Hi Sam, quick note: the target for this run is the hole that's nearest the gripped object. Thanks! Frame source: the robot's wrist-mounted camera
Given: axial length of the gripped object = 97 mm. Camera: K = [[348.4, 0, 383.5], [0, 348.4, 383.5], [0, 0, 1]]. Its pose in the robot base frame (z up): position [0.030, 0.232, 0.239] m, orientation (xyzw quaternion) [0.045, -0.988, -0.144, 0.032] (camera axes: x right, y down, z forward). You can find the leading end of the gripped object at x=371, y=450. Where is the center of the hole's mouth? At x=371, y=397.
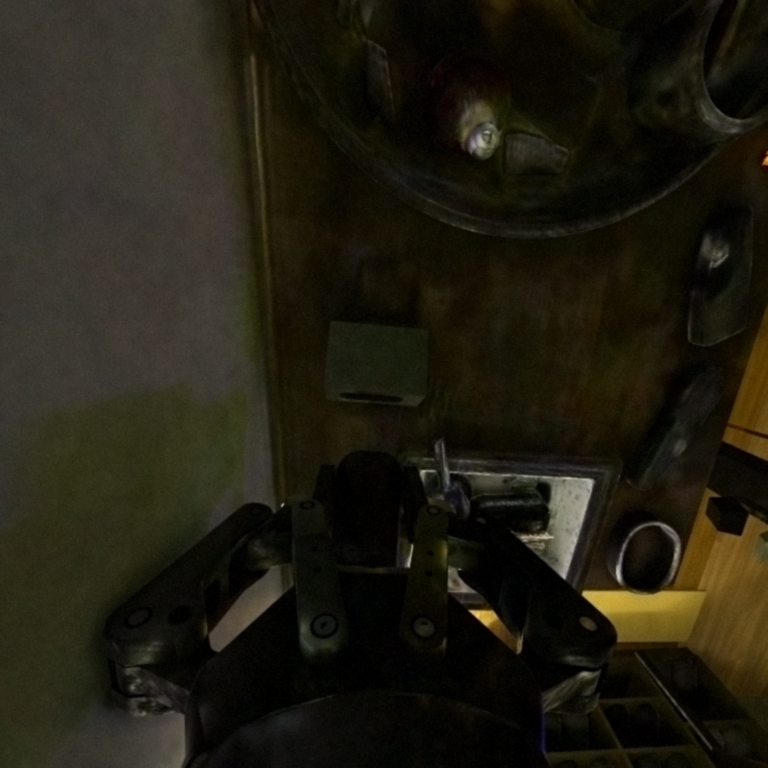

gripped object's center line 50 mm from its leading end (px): x=364, y=545
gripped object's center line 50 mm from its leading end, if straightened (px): x=364, y=550
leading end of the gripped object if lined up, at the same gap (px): x=367, y=451
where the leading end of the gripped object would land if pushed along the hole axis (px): x=374, y=395

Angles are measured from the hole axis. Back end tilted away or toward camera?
away

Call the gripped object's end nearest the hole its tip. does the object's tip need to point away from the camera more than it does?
yes

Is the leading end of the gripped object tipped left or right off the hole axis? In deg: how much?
0 deg

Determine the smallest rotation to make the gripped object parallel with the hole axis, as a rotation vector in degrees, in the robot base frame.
[12, 0, 0]

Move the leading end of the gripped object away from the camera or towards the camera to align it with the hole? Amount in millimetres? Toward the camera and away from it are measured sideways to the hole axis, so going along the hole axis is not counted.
Unclear from this view: somewhere between 2 mm towards and 9 mm away. I'd look again from closer, or from another side.

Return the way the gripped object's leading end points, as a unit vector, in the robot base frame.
[0.00, -0.93, -0.37]

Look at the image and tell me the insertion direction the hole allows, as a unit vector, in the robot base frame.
[0.00, -0.84, -0.55]

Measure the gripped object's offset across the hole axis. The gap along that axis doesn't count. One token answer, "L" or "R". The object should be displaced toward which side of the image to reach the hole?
L

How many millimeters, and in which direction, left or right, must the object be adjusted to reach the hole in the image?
2 mm, left

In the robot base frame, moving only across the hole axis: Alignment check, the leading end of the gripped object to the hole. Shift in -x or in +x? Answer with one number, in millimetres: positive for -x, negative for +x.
-2
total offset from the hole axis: 7 mm
